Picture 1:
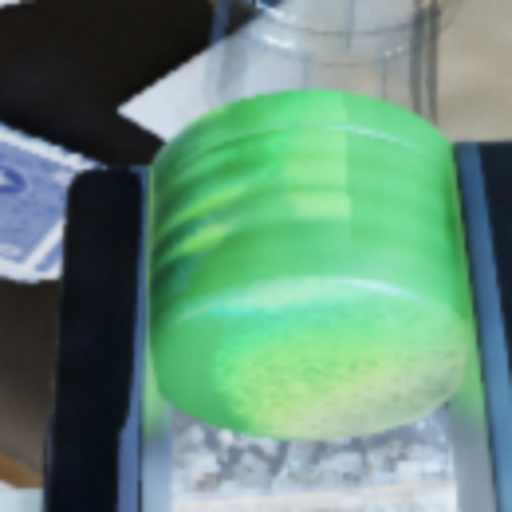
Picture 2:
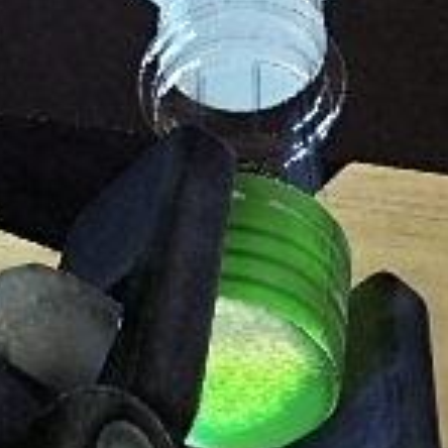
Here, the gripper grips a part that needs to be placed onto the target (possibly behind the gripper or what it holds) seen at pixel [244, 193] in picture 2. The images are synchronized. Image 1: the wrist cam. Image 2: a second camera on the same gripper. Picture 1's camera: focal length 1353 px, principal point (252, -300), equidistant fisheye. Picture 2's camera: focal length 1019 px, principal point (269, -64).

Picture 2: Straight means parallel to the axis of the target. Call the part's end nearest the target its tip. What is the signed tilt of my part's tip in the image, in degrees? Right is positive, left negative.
9°
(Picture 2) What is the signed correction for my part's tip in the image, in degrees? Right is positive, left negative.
-9°
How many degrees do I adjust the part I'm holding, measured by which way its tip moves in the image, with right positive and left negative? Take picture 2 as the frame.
-9°
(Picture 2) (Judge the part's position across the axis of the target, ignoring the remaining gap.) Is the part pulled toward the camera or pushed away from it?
pushed
